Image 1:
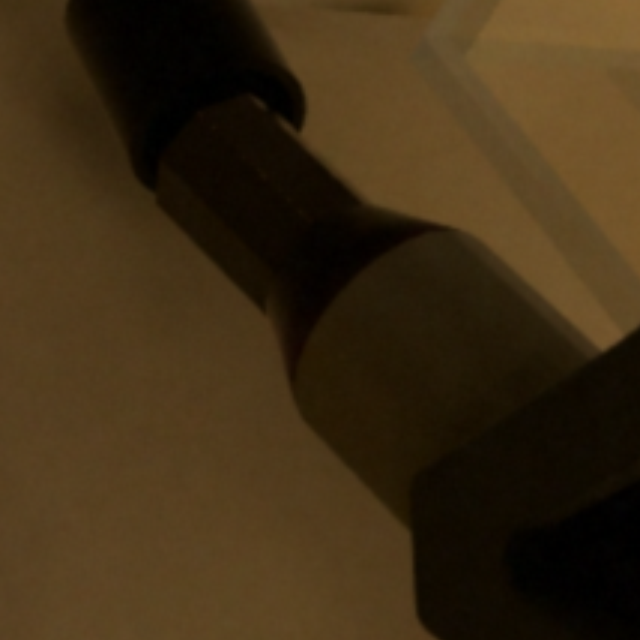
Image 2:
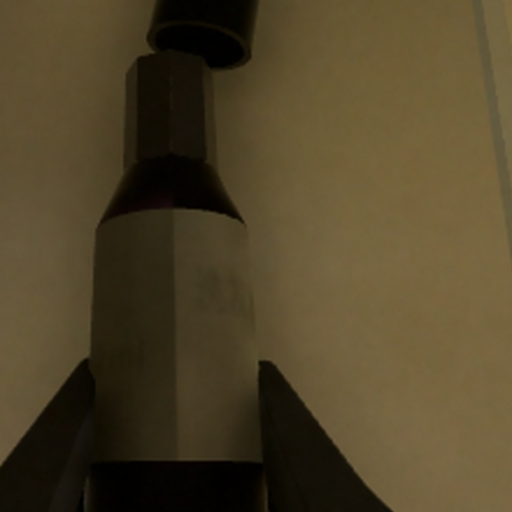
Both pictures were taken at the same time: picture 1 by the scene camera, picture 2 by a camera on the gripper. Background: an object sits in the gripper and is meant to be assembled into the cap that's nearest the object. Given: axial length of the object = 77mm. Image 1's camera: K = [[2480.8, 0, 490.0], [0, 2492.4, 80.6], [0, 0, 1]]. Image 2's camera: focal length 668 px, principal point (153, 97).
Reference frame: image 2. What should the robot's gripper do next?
Swing the object's tail end 10.7° to the left and 9.1° away from the viewer, pivoting on its leading end. Shift the object 5 mm to the right and 2 mm away from the viewer. Then push it straight in.
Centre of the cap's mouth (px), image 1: (219, 131)
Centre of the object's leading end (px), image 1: (217, 158)
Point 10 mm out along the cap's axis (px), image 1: (251, 191)
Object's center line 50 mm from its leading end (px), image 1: (509, 445)
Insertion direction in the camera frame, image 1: [-0.42, -0.64, 0.64]
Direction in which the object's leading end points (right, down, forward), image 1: [-0.63, -0.54, 0.56]
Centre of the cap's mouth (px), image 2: (198, 47)
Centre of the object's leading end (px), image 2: (169, 73)
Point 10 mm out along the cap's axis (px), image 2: (189, 93)
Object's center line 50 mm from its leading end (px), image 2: (173, 350)
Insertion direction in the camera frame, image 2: [0.19, -0.91, 0.36]
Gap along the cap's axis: 8 mm
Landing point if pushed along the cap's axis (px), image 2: (176, 39)
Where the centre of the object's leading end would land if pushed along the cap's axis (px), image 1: (193, 113)
